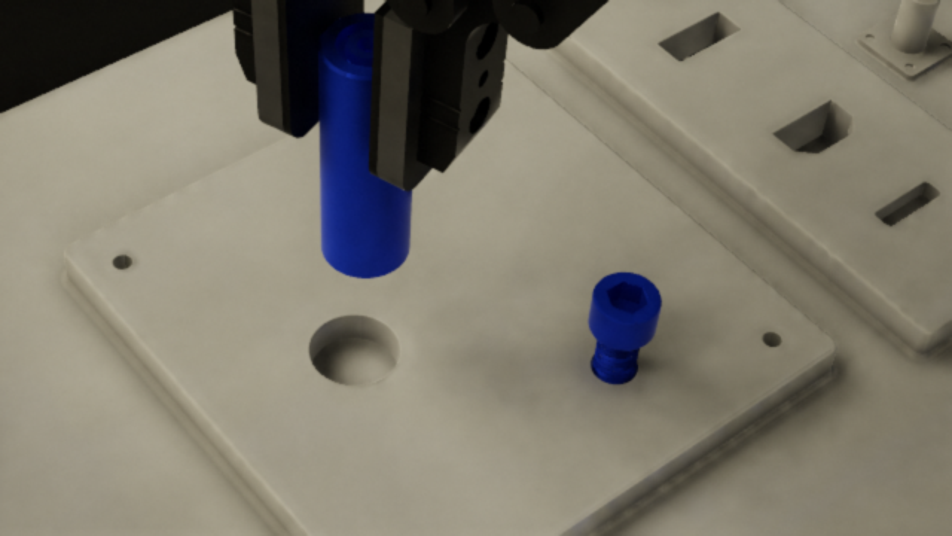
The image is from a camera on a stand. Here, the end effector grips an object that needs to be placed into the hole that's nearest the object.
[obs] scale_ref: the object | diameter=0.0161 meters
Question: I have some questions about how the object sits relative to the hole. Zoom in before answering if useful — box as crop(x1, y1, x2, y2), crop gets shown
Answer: crop(120, 0, 640, 520)
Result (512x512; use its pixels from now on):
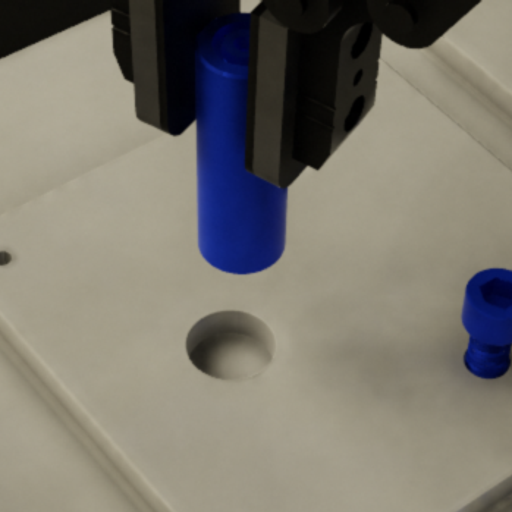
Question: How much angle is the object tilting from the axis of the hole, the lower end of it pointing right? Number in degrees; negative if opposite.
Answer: 0.7
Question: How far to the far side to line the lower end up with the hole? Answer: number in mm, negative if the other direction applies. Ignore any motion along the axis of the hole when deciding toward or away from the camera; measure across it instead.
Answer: -3
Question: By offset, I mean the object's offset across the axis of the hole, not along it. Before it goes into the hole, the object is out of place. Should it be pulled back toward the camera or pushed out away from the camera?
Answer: Pulled back
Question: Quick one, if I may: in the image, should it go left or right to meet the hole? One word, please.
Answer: left
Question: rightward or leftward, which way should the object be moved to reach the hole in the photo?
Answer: leftward
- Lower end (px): (241, 242)
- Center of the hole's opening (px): (231, 344)
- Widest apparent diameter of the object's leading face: 88 px
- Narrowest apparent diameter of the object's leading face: 65 px
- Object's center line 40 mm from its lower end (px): (243, 84)
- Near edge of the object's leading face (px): (240, 276)
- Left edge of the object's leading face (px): (197, 241)
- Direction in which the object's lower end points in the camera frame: [-0.05, 0.65, 0.76]
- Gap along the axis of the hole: 26 mm
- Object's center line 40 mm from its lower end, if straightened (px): (246, 81)
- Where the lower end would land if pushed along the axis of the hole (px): (238, 334)
